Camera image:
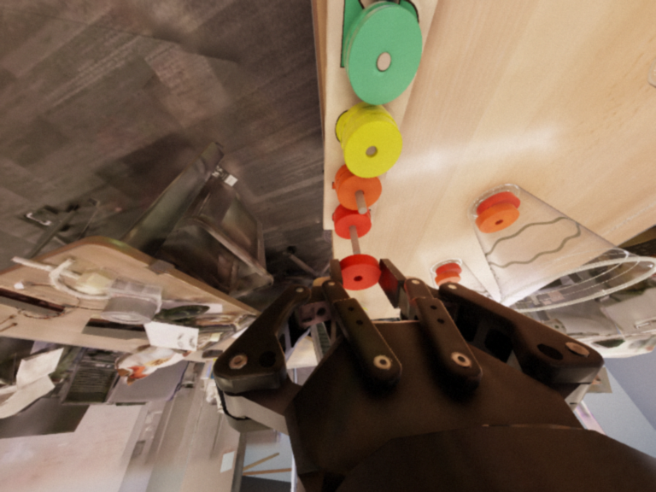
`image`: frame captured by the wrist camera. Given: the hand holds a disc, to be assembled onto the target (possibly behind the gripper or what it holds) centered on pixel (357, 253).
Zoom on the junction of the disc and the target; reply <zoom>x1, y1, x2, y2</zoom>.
<zoom>320, 220, 420, 320</zoom>
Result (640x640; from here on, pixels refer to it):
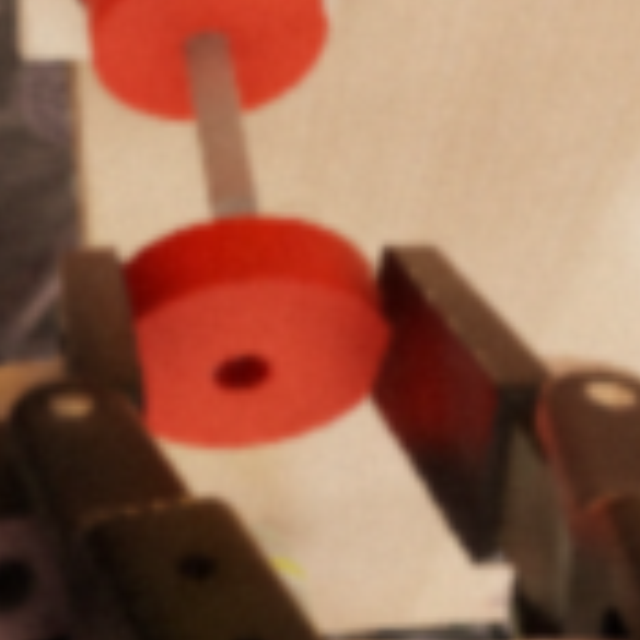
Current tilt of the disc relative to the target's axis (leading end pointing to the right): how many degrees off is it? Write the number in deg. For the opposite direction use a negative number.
-1
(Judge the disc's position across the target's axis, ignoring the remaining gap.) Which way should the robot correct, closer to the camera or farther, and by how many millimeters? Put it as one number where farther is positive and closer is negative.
+2.3 mm
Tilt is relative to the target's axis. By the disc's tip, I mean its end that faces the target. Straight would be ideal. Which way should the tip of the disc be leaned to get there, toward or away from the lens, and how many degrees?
Toward the lens, 7°
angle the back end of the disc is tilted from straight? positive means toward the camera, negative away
+7°
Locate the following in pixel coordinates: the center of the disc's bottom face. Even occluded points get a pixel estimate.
(234, 307)
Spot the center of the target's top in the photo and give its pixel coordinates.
(235, 212)
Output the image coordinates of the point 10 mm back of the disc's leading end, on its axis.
(247, 370)
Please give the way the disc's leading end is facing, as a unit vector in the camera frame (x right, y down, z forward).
[-0.05, -0.72, 0.70]
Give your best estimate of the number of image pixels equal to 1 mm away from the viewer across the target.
4.0
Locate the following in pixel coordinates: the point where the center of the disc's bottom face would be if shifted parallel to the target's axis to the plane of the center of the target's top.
(217, 206)
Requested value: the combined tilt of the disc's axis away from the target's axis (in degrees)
7
